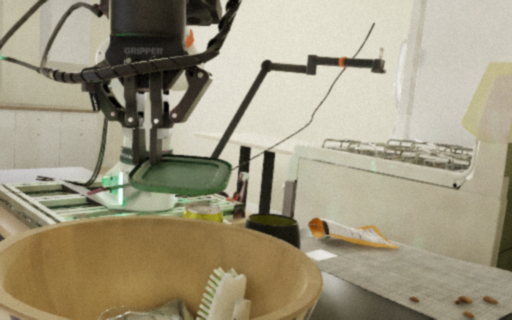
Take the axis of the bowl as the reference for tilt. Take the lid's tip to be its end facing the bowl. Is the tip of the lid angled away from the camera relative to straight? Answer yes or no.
yes
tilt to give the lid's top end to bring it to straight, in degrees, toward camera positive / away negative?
-10°
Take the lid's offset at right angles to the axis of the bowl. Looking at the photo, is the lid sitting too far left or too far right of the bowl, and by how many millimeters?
Too far right, 12.1 mm
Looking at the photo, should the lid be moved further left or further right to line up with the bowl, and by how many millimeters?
Further left, 12.1 mm
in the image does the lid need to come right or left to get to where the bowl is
left
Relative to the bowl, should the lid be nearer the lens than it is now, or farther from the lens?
Nearer
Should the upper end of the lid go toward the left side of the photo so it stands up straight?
No
